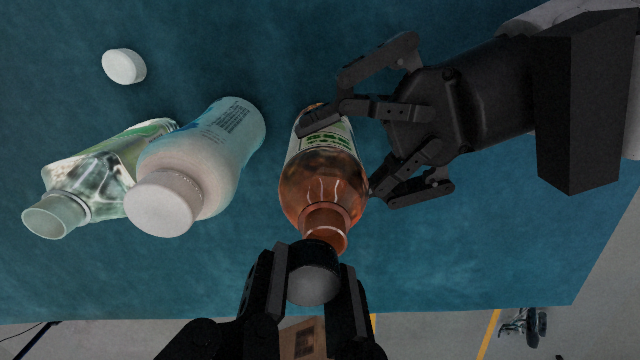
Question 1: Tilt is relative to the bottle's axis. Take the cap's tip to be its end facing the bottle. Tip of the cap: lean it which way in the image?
Right

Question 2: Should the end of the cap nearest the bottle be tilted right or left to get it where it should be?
right

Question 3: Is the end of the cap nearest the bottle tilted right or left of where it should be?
left

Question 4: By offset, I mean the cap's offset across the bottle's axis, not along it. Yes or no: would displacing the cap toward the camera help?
Yes

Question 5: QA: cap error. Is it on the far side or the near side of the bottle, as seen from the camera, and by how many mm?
Far side, 4 mm

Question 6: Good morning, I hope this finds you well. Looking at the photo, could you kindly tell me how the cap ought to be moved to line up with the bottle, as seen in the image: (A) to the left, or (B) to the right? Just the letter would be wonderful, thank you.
B

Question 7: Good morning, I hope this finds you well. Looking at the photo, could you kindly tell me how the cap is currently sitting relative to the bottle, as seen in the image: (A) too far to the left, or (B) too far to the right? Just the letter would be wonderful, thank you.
A

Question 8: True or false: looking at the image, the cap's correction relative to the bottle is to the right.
True
